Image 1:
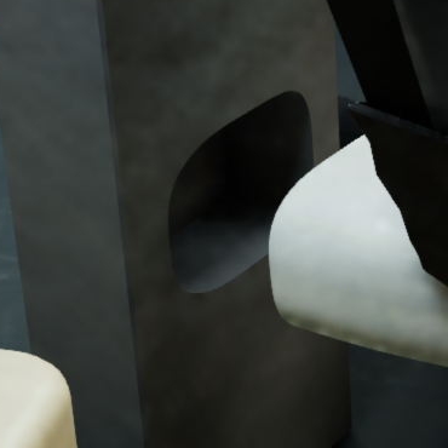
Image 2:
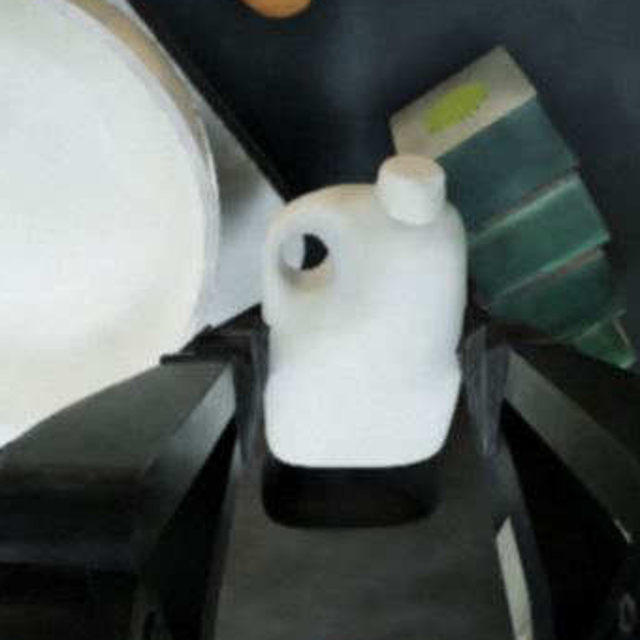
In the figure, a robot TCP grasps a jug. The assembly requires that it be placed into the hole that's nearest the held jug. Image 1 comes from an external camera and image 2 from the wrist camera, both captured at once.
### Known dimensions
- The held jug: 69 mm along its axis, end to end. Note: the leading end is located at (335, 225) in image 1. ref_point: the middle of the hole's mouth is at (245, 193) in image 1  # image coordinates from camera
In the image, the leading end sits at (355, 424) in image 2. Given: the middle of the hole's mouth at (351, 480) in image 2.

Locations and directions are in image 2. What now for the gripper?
Swing the jug's tail end 2° to the far side, pivoting on its leading end. Move the jug 1.8 mm to the near side. Then slide it straight in.
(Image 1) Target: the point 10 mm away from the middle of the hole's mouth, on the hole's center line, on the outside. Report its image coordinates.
(292, 205)
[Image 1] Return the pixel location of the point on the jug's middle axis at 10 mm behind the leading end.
(387, 236)
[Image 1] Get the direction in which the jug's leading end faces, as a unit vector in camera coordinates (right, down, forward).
[-0.69, -0.13, 0.71]
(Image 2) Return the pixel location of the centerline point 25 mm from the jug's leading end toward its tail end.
(362, 346)
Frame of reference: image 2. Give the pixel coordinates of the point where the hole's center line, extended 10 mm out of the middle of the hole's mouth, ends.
(353, 454)
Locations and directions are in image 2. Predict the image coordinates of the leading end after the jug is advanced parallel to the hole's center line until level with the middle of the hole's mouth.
(352, 474)
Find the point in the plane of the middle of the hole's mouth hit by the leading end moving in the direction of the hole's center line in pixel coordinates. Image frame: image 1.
(245, 202)
